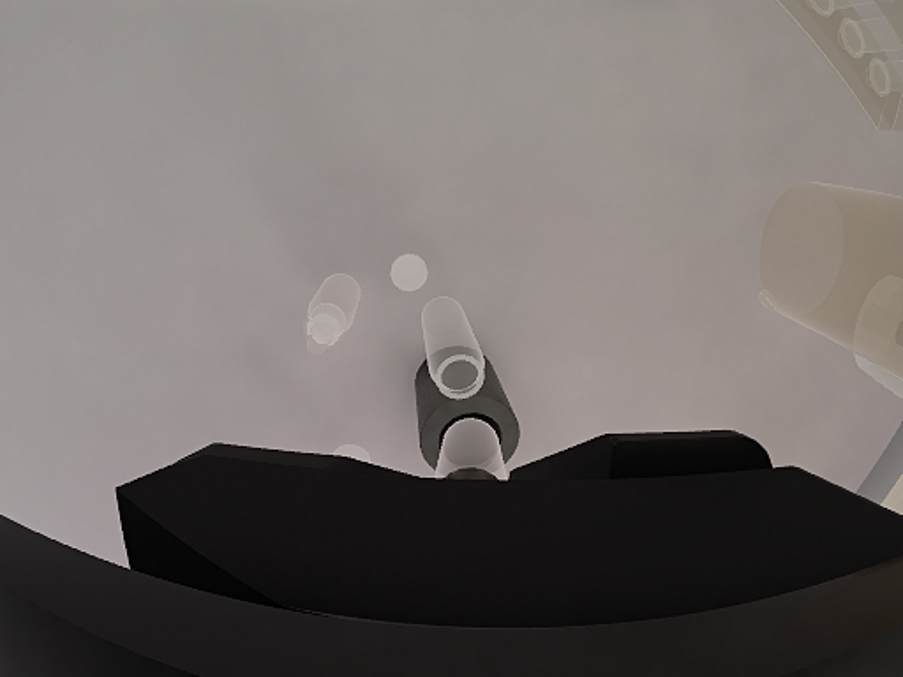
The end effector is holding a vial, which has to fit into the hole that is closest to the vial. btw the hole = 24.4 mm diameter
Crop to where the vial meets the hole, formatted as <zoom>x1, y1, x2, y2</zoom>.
<zoom>370, 340, 570, 540</zoom>
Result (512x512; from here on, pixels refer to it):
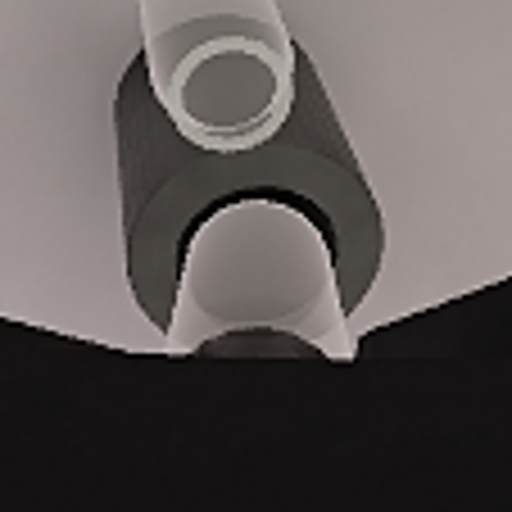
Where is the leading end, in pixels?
(257, 268)
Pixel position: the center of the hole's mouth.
(257, 257)
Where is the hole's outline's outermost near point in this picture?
(239, 189)
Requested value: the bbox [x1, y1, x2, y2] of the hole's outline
[175, 186, 337, 323]
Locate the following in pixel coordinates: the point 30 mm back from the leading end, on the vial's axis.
(257, 331)
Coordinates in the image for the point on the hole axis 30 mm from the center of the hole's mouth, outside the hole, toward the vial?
(290, 384)
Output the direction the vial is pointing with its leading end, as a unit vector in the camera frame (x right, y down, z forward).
[0.04, -0.03, 1.00]
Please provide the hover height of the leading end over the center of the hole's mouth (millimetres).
3.5 mm
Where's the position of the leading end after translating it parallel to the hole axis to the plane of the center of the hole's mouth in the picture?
(254, 255)
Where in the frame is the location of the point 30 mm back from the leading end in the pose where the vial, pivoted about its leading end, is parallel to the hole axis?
(291, 399)
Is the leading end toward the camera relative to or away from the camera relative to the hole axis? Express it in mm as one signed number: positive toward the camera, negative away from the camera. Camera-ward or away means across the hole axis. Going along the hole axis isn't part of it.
0.5
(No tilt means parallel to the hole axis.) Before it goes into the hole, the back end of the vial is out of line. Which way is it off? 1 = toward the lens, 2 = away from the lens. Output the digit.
1
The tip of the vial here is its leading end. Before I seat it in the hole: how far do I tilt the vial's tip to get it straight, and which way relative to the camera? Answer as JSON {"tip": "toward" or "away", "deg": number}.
{"tip": "toward", "deg": 20}
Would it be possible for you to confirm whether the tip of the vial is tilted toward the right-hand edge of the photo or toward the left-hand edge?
It is tilted toward the right-hand edge.
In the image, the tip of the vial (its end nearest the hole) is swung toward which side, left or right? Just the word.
right
